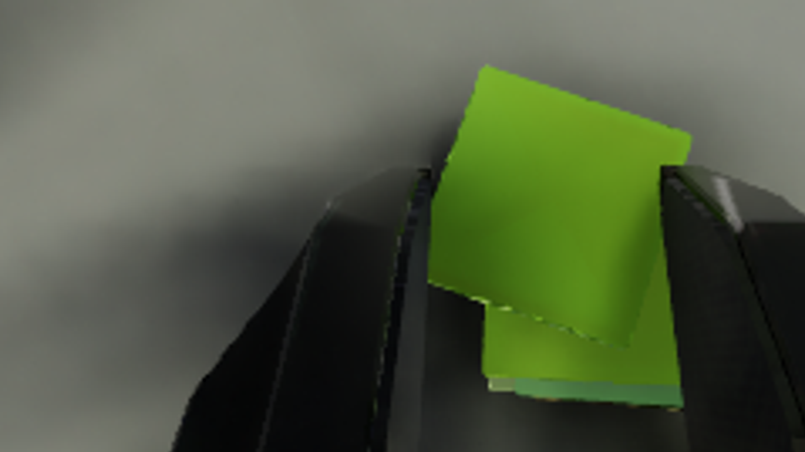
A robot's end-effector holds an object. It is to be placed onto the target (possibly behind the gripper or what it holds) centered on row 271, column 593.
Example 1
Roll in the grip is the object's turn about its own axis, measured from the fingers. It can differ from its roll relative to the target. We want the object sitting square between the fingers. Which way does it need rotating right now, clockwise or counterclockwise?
It needs rotating counterclockwise, by 17°.
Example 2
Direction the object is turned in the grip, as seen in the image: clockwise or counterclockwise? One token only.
clockwise
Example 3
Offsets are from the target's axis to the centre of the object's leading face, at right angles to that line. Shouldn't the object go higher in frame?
No
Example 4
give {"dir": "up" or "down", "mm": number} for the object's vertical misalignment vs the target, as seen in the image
{"dir": "up", "mm": 7.0}
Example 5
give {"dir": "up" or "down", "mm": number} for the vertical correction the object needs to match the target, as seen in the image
{"dir": "down", "mm": 7.0}
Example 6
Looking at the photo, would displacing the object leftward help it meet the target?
No
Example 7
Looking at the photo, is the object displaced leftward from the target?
Yes
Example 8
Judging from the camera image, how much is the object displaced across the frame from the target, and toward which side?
5.0 mm toward the left
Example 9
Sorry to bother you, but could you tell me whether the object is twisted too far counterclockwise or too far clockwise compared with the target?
Clockwise
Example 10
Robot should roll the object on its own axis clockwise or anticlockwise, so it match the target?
anticlockwise
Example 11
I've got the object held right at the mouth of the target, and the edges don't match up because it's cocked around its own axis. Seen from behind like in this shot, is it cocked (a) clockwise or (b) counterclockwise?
a
